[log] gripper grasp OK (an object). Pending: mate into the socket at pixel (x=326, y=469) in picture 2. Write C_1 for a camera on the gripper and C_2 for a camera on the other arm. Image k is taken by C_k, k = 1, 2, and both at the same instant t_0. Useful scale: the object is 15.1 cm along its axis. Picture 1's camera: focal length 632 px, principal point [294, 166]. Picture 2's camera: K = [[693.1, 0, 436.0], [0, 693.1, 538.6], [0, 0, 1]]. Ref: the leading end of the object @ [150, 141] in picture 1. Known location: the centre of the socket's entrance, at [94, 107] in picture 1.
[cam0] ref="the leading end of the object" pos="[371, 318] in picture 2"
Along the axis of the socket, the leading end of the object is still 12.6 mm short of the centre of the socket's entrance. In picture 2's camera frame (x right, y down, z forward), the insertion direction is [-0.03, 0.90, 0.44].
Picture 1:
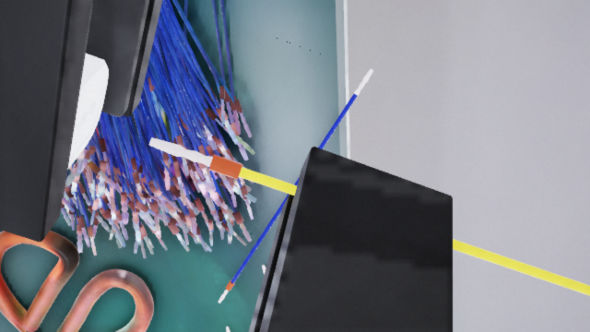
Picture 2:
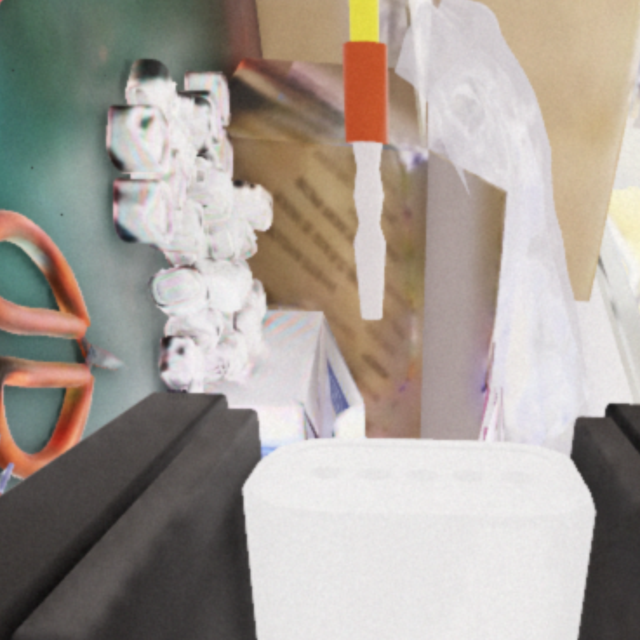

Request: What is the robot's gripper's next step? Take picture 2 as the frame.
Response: Move the object 0.0040 m to the left. Then slide it straight in.
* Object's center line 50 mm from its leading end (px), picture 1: [397, 225]
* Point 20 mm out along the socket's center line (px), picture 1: [194, 142]
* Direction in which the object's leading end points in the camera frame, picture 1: [-0.94, -0.32, -0.10]
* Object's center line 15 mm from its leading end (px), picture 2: [366, 92]
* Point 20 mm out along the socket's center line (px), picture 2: [315, 211]
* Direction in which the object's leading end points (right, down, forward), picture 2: [-0.02, 0.90, 0.44]
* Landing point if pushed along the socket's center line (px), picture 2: [373, 469]
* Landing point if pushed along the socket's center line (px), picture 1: [85, 118]

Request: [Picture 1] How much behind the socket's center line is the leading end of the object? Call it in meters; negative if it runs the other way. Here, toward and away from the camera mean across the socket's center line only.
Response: -0.0031

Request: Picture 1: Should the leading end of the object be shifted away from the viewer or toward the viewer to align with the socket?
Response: Away
